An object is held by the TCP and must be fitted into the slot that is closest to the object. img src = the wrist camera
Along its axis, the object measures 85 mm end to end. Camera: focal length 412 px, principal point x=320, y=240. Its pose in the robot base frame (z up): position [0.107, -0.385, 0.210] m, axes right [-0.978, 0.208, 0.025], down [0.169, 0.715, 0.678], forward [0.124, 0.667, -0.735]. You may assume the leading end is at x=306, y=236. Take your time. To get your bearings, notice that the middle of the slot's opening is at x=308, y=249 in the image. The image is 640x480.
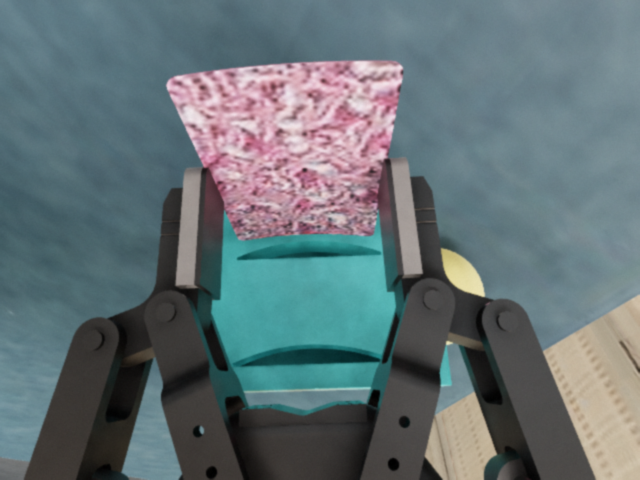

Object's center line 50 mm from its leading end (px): x=296, y=161
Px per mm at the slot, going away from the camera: 2.3
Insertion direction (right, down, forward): [0.03, 0.36, 0.93]
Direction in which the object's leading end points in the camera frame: [0.03, 0.45, 0.89]
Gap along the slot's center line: 2.9 mm
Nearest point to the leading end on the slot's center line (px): x=308, y=246
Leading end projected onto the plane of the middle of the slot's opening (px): x=306, y=238
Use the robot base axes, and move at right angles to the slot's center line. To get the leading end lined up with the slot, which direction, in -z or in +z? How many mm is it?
+z, 4.1 mm
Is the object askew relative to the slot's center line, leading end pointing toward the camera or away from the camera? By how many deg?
Toward, 5.6°
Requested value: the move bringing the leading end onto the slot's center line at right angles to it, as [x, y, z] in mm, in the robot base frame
[-0.5, 2.2, 4.1]
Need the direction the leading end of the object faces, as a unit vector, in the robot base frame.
[0.16, 0.92, -0.35]
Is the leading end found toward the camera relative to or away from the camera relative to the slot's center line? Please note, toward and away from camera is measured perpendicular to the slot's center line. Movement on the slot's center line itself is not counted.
Away
